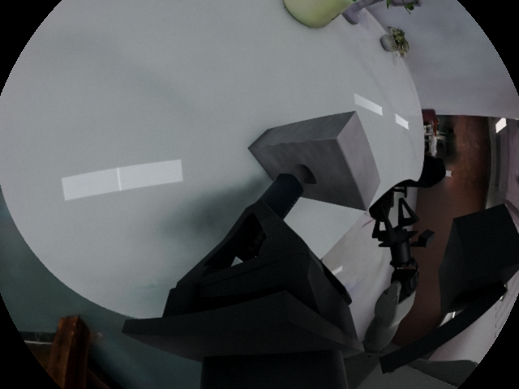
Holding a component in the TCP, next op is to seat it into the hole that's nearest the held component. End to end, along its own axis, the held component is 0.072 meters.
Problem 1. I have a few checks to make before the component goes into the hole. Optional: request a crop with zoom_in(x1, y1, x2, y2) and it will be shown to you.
zoom_in(210, 160, 330, 280)
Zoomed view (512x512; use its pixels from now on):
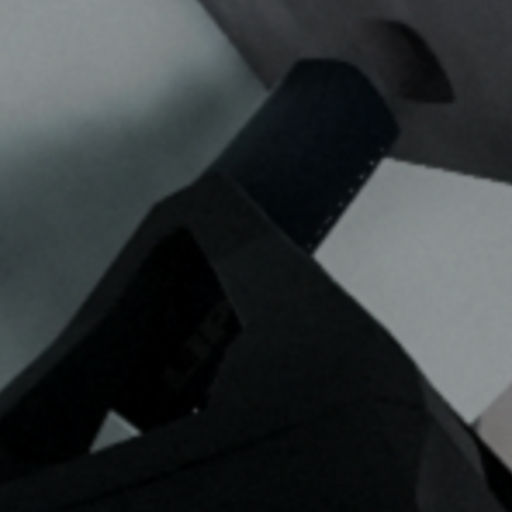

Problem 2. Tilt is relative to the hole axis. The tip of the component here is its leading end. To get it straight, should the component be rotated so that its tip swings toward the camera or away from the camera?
Toward the camera

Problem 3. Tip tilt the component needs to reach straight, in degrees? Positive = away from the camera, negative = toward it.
-4.2°

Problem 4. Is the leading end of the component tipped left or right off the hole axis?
left

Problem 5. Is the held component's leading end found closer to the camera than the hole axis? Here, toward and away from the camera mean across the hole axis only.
no

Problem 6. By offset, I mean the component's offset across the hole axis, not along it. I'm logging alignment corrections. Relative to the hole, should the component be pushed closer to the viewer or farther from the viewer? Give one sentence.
It should be pushed closer to the viewer.
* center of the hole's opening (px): (402, 62)
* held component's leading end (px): (349, 98)
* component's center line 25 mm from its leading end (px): (274, 196)
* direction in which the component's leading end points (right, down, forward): [0.60, -0.72, 0.35]
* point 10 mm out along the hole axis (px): (373, 99)
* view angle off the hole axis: 60.7°
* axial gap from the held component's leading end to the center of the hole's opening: 11.1 mm
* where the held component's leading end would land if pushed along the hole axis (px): (382, 59)
